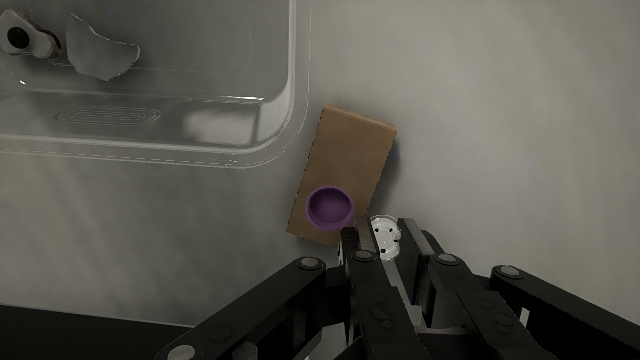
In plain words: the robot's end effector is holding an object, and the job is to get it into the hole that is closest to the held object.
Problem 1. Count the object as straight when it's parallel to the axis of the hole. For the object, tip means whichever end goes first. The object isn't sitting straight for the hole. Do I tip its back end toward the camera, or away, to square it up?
Away

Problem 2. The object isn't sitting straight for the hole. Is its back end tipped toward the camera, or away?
Toward

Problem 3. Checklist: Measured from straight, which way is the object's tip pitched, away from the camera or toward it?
The tip is pitched 7° away from the camera.

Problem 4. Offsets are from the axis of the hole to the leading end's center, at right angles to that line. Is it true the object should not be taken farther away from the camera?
Yes

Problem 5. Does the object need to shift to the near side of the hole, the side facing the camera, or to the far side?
near

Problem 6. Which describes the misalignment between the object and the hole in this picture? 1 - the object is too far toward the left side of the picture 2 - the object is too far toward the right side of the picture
2

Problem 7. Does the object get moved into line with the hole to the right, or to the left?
left
